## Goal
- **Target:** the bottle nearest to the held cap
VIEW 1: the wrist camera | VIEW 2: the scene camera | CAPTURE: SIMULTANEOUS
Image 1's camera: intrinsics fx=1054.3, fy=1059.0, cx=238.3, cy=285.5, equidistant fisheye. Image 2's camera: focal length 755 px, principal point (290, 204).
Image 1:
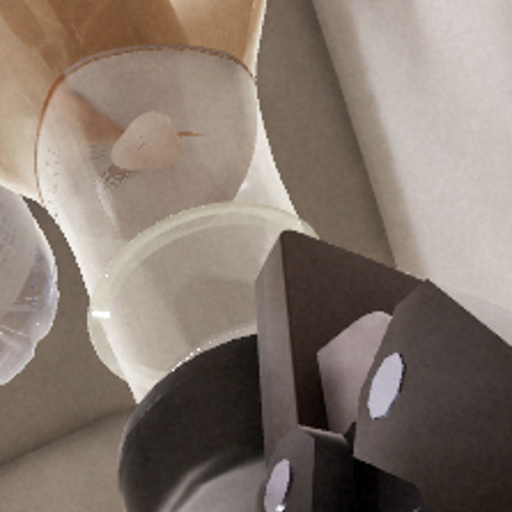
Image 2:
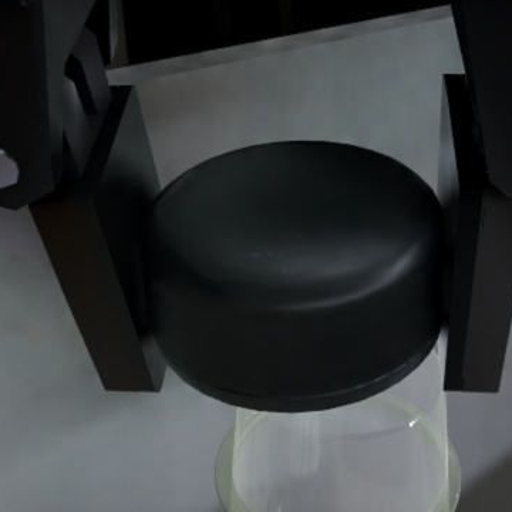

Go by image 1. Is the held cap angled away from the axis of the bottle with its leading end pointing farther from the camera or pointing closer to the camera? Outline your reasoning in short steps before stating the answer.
If it were straight, the held cap would be seen about 55° from end-on
It's seen about 49° from end-on
Its rear end leans 55 - 49 = 6° closer to the camera, so its leading end points farther from the camera
Answer: farther

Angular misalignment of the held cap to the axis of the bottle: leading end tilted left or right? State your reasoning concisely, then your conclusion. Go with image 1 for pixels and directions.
Leading end at (268, 442)
10 mm back along its center line: (286, 500)
If it were straight, that would be at (293, 503)
The difference has a component of 5.5 px left
At about 8.07 px/mm, that's 5.5 / 8.07 = 0.7 mm
Its rear end leans asin(0.7 / 10) = 4° that way, so its leading end points right
Answer: right

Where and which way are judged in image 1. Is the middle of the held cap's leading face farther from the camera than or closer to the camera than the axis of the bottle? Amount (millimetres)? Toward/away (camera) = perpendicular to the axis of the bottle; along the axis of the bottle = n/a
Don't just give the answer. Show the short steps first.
Image 1: leading end at (268, 442), bottle at (251, 397)
Image 2: leading end at (297, 304), bottle at (341, 365)
Let g be the gap along the axis, d the offset away from image 1's camera, and s the offset to the right in image 1
s ≈ -0.1 mm
In image 1 it looks 6.3 mm out along the axis: 0.8 g + 0.61 d = 6.3
In image 2 it looks -6.3 mm across the axis (right is positive): 0.77 d - 0.63 s = -6.3
Solving: g = 14.2 mm, d = -8.3 mm
Answer: 8.3 mm closer
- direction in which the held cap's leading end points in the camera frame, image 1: [-0.20, -0.62, 0.76]
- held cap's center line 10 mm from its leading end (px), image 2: (292, 244)
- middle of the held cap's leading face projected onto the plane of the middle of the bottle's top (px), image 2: (298, 386)
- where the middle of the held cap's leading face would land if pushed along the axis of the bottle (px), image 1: (236, 364)
